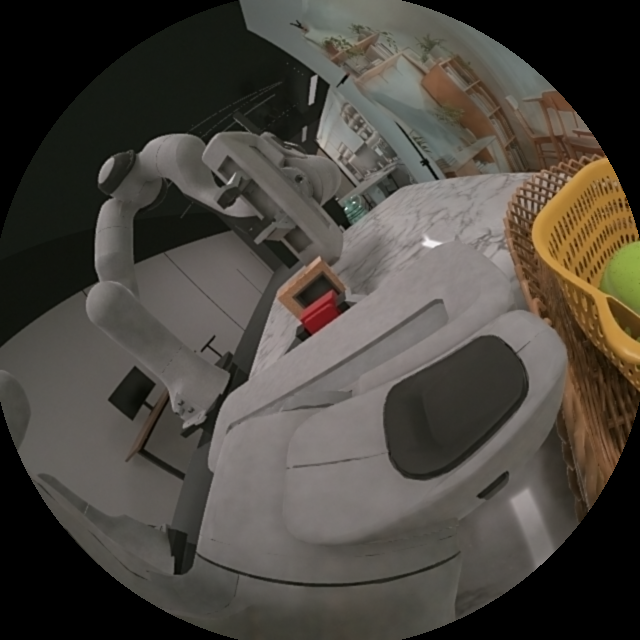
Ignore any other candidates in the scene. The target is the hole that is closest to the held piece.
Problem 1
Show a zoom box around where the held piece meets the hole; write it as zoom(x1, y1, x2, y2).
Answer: zoom(290, 260, 390, 360)
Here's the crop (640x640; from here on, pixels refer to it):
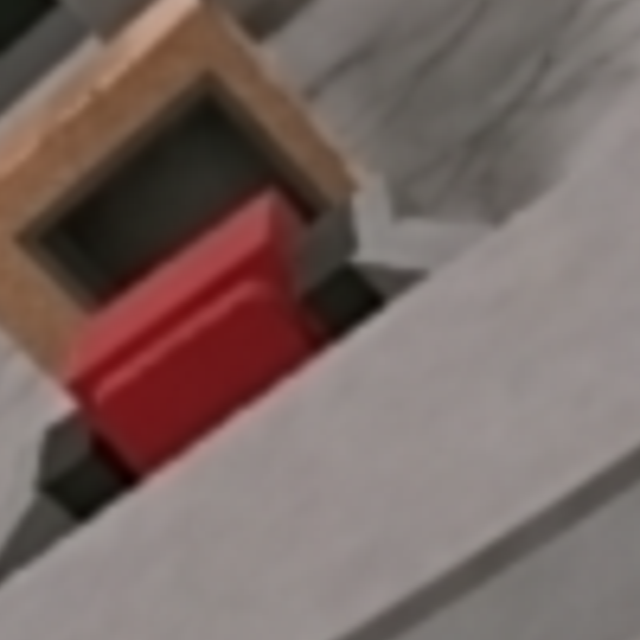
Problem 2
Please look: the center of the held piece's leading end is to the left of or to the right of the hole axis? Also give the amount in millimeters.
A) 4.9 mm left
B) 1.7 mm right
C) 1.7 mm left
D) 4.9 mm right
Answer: D
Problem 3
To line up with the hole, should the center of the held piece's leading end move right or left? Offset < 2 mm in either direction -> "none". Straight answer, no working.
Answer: left
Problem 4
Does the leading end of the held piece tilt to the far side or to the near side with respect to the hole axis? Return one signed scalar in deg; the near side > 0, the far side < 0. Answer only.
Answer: -2
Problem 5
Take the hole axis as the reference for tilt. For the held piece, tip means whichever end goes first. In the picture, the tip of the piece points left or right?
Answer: right
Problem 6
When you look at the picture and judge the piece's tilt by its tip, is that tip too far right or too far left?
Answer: The tip is too far right.
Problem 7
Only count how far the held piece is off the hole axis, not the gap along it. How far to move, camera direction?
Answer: 4.2 mm toward the camera.
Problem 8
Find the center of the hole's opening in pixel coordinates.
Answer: [196, 245]
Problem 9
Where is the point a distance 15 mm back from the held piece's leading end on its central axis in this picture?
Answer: [245, 398]
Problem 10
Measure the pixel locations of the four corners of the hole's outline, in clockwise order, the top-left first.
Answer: [33, 239], [208, 89], [355, 253], [185, 391]
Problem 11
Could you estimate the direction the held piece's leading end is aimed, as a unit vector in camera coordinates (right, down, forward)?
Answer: [0.10, -0.44, 0.89]
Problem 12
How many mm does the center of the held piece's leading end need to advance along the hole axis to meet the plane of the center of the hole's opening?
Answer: Can't tell exactly from this far: probably 18 to 40 mm. A closer look would settle it.
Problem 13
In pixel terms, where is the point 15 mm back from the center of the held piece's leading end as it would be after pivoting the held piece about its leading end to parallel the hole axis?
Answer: [264, 398]
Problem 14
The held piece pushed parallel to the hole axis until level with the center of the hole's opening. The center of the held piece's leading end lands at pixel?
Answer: [233, 264]
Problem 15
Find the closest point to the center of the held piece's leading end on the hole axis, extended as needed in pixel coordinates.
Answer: [210, 326]
